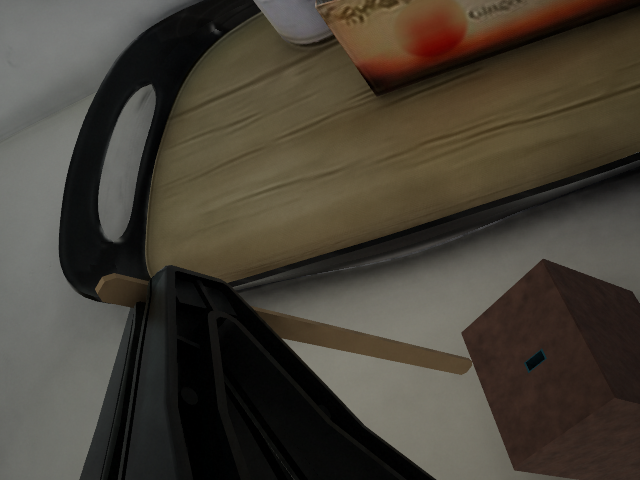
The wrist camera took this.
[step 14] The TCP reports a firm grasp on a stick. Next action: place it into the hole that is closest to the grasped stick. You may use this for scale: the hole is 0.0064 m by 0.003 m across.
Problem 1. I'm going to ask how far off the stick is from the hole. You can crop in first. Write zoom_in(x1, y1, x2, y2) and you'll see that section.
zoom_in(350, 250, 580, 480)
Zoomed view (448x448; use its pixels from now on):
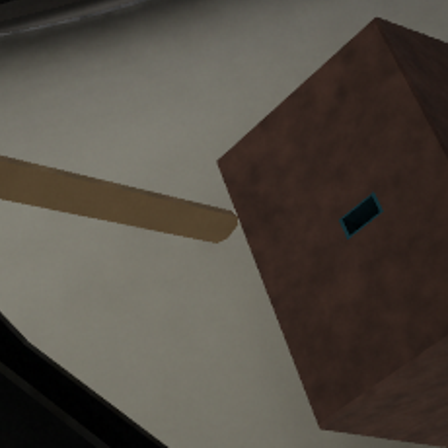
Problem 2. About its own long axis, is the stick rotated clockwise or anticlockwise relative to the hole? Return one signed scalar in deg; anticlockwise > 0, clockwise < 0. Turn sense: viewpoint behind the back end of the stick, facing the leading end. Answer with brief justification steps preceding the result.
Across its leading end, its midline runs from (219, 241) to (240, 215)
Matched to the hole, that would run from (216, 237) to (243, 219)
So it's rolled about 18° anticlockwise
=> 18
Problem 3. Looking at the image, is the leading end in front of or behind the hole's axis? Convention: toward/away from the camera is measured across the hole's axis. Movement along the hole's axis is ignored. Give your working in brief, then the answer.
Leading end at (229, 228), hole at (360, 215)
Gap along the axis ≈ 28.5 mm
Pushed straight in, it lands at (372, 262)
Its miss has a component of 20.8 px toward the viewer
Scale that way ≈ 5.38 px/mm
Offset = 20.8 / 5.38 = 3.9 mm
=> In front
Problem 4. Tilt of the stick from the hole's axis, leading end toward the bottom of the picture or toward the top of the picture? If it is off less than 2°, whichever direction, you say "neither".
neither
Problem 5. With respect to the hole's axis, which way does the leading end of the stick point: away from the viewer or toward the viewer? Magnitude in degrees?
Away, 16°
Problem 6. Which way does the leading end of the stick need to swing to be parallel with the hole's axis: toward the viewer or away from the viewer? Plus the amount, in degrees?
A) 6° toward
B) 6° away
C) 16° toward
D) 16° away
C
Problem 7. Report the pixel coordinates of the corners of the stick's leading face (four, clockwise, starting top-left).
(236, 211), (243, 218), (222, 244), (216, 238)
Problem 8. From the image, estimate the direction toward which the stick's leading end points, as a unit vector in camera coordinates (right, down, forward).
[0.67, 0.24, 0.70]
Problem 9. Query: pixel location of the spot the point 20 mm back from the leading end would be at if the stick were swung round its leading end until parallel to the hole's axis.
(116, 201)
